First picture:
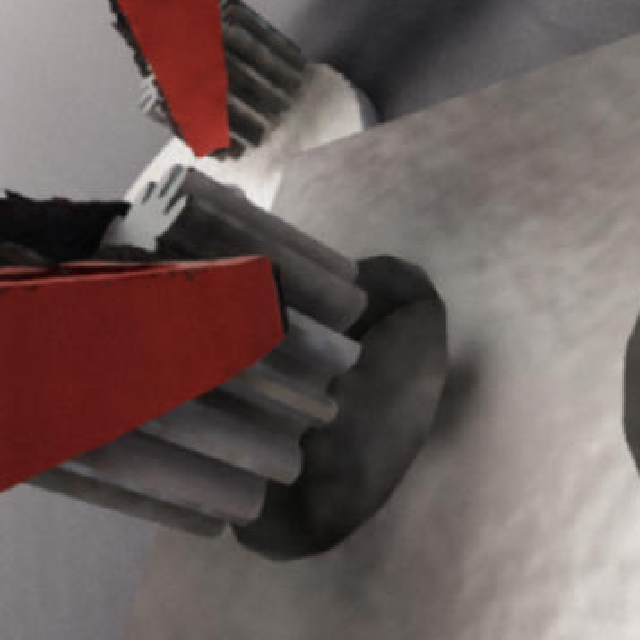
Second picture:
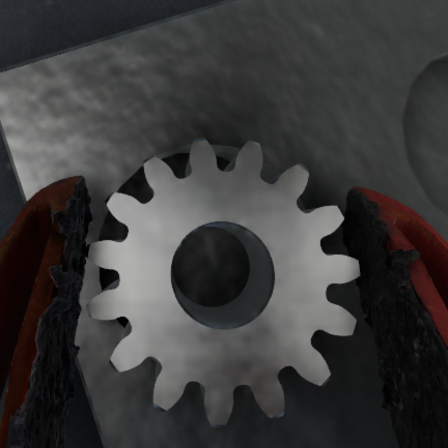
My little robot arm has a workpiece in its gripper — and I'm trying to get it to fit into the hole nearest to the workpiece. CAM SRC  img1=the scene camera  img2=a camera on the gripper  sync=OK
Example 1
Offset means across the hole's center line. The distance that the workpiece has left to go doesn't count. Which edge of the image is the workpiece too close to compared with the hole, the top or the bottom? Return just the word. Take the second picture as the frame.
bottom

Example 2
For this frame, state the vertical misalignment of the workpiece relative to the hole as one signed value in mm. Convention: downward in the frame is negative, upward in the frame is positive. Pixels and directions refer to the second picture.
-2.0 mm

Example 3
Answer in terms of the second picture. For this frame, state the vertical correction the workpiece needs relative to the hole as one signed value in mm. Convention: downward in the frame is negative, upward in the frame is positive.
+2.0 mm

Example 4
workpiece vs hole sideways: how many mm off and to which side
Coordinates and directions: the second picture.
1.8 mm, left

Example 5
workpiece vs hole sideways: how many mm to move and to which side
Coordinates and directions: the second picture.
1.8 mm, right

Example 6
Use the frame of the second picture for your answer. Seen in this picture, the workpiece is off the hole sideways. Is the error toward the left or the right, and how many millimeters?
Toward the left, 1.8 mm

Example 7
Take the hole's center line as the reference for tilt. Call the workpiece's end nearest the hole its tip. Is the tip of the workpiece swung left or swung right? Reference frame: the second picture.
It's swung right.
